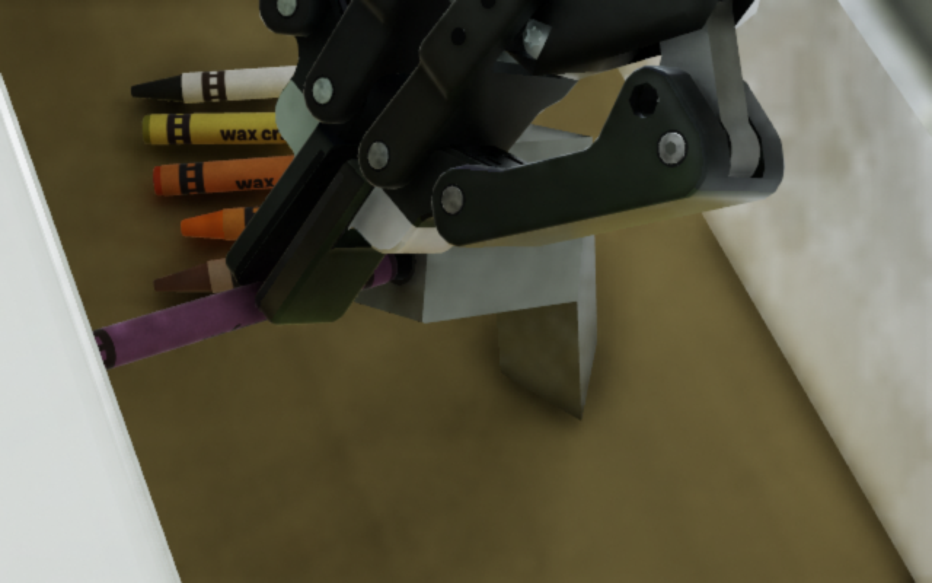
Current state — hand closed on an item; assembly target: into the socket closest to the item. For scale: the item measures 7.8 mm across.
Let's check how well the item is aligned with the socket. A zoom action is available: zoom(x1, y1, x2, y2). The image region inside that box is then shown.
zoom(320, 210, 470, 360)
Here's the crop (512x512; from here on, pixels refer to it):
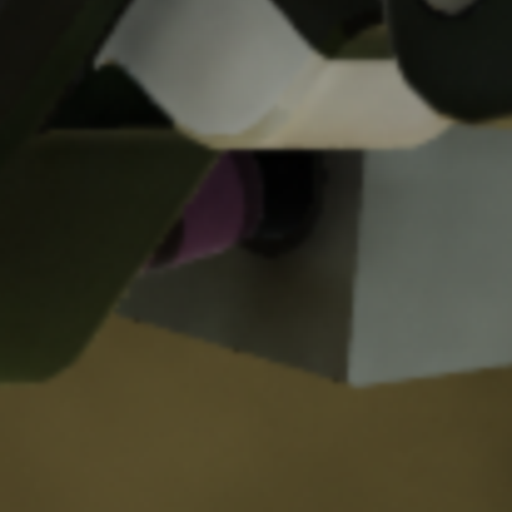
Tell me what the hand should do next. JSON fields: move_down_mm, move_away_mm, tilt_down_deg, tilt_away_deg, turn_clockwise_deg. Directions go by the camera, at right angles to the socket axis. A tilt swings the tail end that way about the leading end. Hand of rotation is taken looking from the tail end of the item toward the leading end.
{"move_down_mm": -0.4, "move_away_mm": -0.2, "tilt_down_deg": -8, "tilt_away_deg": -7, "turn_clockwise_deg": 0}
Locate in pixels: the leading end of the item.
[229, 180]
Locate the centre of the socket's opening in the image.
[264, 169]
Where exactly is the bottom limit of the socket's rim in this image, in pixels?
[272, 240]
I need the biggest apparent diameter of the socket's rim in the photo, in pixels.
142 px
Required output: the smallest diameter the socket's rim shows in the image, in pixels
98 px
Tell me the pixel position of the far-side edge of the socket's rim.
[215, 175]
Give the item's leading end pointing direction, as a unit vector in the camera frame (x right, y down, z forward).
[0.76, -0.24, 0.61]
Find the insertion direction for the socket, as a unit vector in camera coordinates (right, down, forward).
[0.70, -0.09, 0.71]
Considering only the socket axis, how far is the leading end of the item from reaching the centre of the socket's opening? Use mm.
2.8 mm
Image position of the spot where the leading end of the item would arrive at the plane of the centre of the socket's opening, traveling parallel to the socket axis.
[263, 176]
